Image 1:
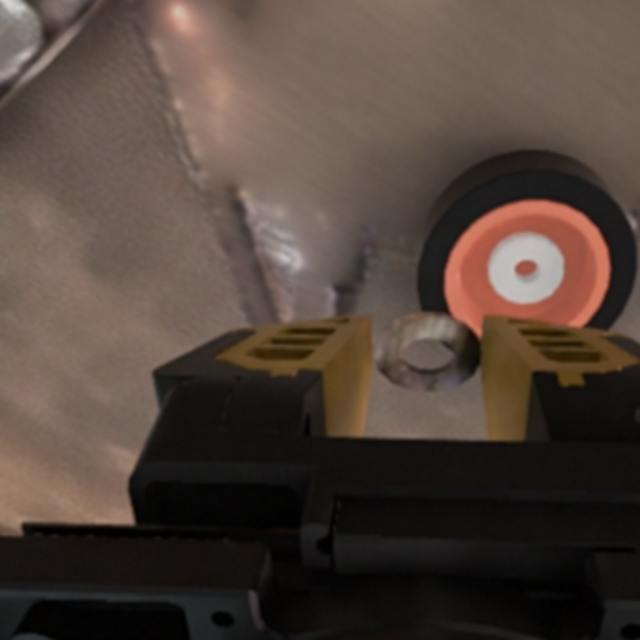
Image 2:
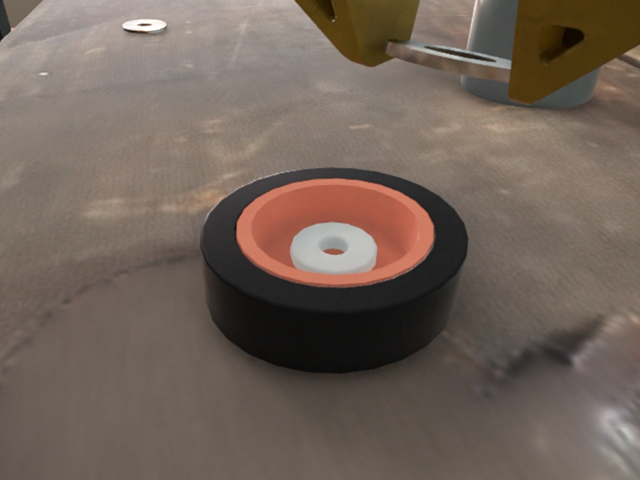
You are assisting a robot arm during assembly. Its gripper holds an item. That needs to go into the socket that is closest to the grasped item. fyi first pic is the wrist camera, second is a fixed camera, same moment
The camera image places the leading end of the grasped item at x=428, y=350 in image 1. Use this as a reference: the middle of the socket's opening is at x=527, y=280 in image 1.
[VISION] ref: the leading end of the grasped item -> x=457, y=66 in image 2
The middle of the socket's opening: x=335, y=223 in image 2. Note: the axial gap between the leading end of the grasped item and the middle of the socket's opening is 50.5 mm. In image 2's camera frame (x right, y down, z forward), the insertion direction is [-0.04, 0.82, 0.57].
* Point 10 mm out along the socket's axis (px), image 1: x=531, y=297
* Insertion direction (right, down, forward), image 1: [0.03, -0.47, 0.88]
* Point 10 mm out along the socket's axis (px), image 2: x=337, y=191
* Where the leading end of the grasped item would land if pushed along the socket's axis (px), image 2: x=417, y=287
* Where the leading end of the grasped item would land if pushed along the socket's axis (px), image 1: x=429, y=256
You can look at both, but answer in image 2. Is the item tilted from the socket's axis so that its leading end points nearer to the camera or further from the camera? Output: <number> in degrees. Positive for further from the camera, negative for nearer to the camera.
-10
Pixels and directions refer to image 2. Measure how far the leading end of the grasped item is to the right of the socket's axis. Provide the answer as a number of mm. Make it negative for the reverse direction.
+21.8
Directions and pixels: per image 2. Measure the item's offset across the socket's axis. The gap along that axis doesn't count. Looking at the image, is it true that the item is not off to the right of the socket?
No
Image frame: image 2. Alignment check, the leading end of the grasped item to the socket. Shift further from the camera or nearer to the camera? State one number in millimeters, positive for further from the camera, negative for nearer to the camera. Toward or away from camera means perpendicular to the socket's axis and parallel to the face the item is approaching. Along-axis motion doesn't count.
+22.7
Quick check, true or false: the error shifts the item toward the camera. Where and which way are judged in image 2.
True
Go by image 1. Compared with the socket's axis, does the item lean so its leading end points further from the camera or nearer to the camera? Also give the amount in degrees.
12 deg nearer
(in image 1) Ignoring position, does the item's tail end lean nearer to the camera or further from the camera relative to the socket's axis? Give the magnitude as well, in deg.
12 deg further
